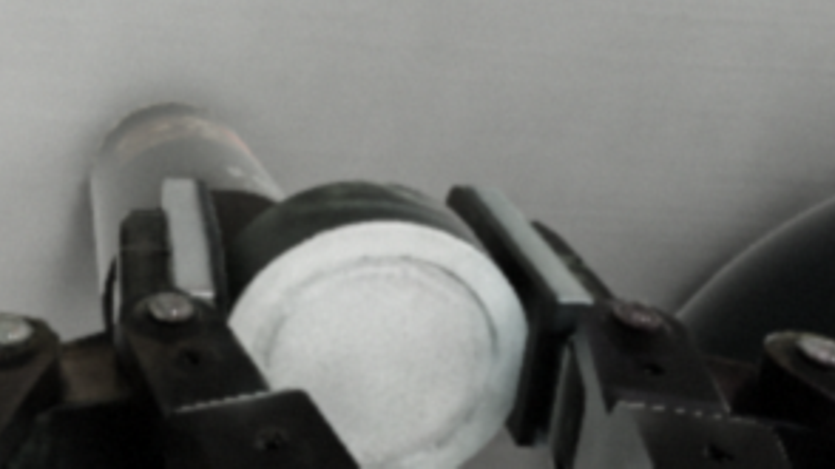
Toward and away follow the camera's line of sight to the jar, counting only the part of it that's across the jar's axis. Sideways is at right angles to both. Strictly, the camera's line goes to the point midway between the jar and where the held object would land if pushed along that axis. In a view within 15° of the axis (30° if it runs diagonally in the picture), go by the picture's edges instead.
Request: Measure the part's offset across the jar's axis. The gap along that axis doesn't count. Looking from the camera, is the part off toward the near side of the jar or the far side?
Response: Near side
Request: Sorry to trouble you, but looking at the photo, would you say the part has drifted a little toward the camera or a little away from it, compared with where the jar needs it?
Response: toward
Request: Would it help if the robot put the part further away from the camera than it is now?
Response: Yes
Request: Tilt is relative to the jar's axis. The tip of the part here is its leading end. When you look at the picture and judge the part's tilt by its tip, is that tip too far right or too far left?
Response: The tip is too far right.
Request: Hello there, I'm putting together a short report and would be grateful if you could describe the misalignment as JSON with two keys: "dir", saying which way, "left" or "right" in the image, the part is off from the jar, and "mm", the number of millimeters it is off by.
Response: {"dir": "right", "mm": 16.7}
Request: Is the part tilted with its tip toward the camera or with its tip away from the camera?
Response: It's tilted 9° with its tip toward the camera.
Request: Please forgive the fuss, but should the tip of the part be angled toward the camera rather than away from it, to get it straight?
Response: No
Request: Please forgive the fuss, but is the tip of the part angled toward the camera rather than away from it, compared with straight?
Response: Yes
